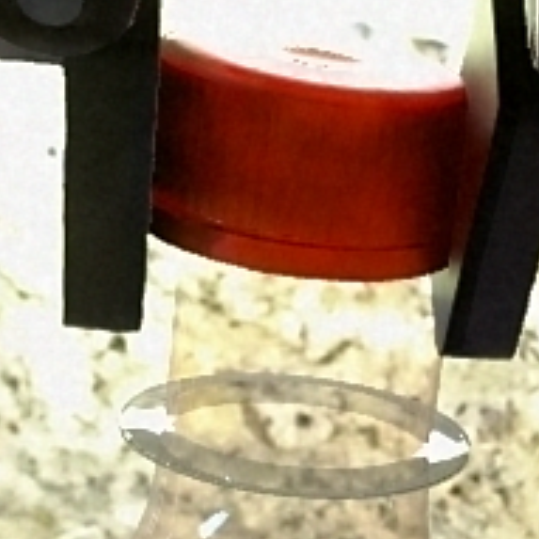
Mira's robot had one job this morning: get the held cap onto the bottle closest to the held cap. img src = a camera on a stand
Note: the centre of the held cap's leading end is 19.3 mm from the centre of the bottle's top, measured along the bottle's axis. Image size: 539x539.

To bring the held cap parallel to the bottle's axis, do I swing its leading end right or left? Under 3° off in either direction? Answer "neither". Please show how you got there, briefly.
Leading end at (300, 231)
10 mm back along its center line: (312, 130)
If it were straight, that would be at (311, 128)
The difference has a component of 0.9 px right
At about 11.25 px/mm, that's 0.9 / 11.25 = 0.1 mm
Its tail end leans asin(0.1 / 10) = 1° that way, so its leading end points left
Answer: neither
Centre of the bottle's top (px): (301, 422)
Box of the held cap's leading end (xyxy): [133, 185, 457, 282]
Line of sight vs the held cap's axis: 73°
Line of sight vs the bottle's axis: 71°
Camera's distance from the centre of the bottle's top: 19.3 cm
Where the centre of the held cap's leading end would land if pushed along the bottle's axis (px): (280, 420)
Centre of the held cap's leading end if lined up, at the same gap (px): (322, 233)
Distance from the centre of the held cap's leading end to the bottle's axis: 2.0 mm
